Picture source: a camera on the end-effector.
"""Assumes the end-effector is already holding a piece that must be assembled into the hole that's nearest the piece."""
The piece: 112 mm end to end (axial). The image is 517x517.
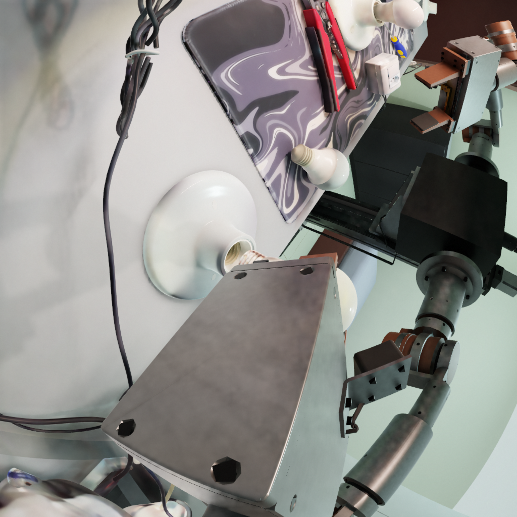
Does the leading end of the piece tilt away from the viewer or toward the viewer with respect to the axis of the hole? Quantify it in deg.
toward, 1°
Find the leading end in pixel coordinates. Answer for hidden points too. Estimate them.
x=241, y=259
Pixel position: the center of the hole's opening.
x=239, y=258
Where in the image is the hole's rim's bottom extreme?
x=229, y=275
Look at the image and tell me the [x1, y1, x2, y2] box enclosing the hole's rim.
[224, 239, 253, 276]
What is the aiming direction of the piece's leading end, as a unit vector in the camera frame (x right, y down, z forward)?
[-0.74, -0.40, 0.55]
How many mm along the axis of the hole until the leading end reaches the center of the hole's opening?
2.8 mm
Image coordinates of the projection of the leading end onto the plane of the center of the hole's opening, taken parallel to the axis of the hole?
x=239, y=258
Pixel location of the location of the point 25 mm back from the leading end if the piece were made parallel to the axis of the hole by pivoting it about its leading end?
x=261, y=270
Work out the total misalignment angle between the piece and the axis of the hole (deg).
1°
